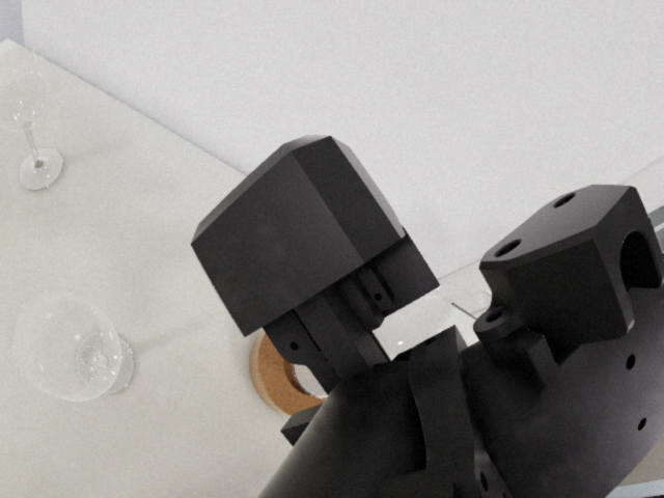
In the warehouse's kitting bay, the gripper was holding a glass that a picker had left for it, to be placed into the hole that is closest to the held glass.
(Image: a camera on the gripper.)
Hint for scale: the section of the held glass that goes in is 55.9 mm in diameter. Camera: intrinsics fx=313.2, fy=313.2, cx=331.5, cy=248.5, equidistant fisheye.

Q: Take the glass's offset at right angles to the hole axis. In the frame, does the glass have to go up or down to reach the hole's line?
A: It has to go up in the frame.

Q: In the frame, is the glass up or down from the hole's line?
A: It's down from the line in the frame.

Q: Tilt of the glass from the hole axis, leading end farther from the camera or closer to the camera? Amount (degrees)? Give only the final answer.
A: 0°

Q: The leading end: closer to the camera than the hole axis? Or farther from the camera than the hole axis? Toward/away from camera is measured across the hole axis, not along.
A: closer
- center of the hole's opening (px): (314, 363)
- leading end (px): (322, 365)
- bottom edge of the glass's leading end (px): (329, 398)
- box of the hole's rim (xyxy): [283, 331, 342, 395]
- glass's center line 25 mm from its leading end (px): (338, 362)
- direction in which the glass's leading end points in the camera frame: [-0.49, 0.40, 0.77]
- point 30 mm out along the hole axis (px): (330, 360)
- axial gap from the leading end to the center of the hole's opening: 28.9 mm
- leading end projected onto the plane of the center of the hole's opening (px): (307, 367)
